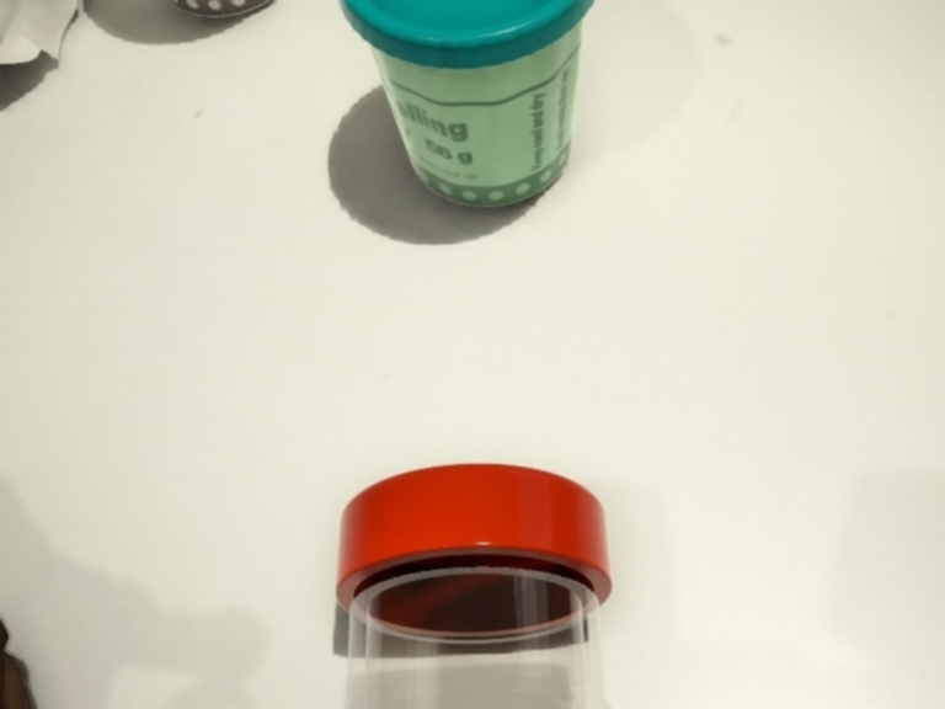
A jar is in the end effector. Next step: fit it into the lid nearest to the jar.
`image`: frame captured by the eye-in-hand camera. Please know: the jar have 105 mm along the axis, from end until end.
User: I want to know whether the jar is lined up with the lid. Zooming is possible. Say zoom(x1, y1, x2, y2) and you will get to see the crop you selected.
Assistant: zoom(240, 269, 680, 709)
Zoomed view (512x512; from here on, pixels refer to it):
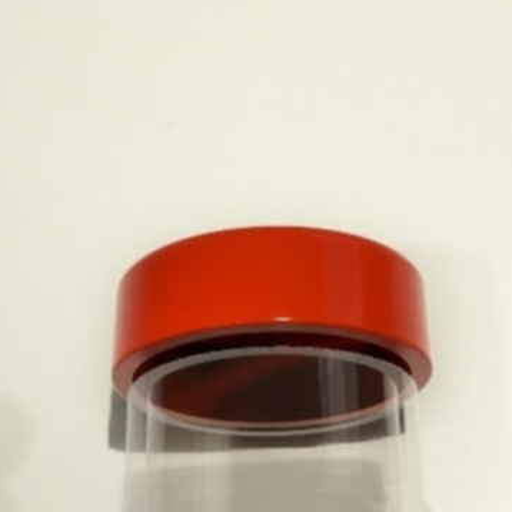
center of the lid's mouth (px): (271, 379)
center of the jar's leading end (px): (272, 394)
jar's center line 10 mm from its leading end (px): (273, 470)
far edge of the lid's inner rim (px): (272, 420)
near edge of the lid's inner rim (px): (271, 330)
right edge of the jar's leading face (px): (417, 391)
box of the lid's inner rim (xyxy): [131, 331, 412, 420]
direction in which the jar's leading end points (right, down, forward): [-0.02, -0.87, 0.50]
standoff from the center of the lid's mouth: 3.9 mm
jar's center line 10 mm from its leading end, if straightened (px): (273, 470)
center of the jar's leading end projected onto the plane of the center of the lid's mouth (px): (271, 365)
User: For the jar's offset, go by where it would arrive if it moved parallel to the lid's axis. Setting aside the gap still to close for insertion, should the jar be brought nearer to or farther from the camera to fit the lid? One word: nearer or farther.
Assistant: farther
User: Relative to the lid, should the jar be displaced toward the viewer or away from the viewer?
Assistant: Away from the viewer
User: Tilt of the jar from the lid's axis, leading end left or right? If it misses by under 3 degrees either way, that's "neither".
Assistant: neither
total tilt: 0 degrees
